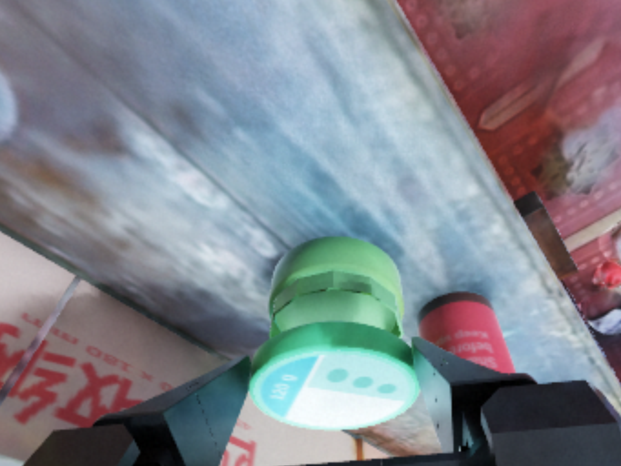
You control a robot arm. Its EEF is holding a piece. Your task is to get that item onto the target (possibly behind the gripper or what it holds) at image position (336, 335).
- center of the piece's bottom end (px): (334, 368)
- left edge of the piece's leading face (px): (253, 369)
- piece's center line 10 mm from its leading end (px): (334, 385)
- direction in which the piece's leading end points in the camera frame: [-0.02, -0.74, 0.67]
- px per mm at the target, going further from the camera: 1.0
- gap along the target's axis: 30.0 mm
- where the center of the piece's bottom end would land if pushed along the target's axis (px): (335, 326)
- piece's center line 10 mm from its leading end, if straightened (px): (334, 384)
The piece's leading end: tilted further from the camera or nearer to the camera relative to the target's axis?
nearer
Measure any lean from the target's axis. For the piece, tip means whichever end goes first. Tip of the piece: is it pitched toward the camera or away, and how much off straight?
Toward, 3°
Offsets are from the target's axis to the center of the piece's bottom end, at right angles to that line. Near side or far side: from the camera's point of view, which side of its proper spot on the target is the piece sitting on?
Near side
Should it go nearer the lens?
No
